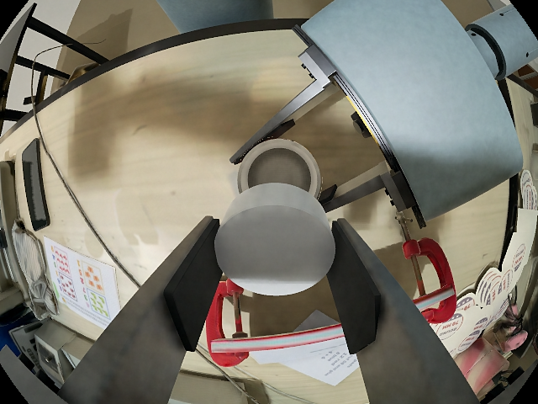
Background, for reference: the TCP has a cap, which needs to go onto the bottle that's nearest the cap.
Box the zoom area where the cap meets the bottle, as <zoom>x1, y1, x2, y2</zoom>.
<zoom>160, 50, 450, 340</zoom>
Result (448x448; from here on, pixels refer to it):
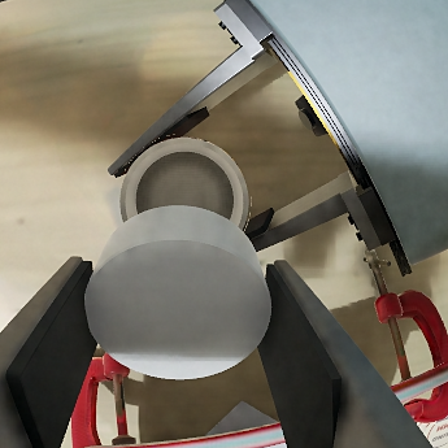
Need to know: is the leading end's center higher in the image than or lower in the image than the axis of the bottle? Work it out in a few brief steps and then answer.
Leading end at (178, 281), bottle at (184, 202)
Gap along the axis ≈ 15.1 mm
Pushed straight on, it lands at (179, 270)
Its miss has a component of 68.1 px down in the image
Scale that way ≈ 2.77 px/mm
Offset = 68.1 / 2.77 = 24.6 mm
=> lower
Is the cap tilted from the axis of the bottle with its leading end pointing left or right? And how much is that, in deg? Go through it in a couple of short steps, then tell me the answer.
Leading end at (178, 281)
10 mm back along its center line: (177, 300)
If it were straight, that would be at (178, 290)
The difference has a component of 0.3 px left
At about 3.41 px/mm, that's 0.3 / 3.41 = 0.1 mm
Its back end leans asin(0.1 / 10) = 1° that way, so its leading end points right
=> right, 1°
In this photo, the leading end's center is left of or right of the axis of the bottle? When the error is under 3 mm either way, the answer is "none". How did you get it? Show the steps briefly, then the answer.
Leading end at (178, 281), bottle at (184, 202)
Gap along the axis ≈ 15.1 mm
Pushed straight on, it lands at (179, 270)
Its miss has a component of 4.5 px left
Scale that way ≈ 2.79 px/mm
Offset = 4.5 / 2.79 = 1.6 mm
=> none
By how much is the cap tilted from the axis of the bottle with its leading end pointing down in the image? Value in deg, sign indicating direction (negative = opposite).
-20
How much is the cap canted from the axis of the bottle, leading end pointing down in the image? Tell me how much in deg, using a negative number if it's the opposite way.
-20
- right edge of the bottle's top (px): (249, 203)
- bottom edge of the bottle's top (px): (183, 267)
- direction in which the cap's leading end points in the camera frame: [0.05, -0.46, 0.88]
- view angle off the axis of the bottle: 2°
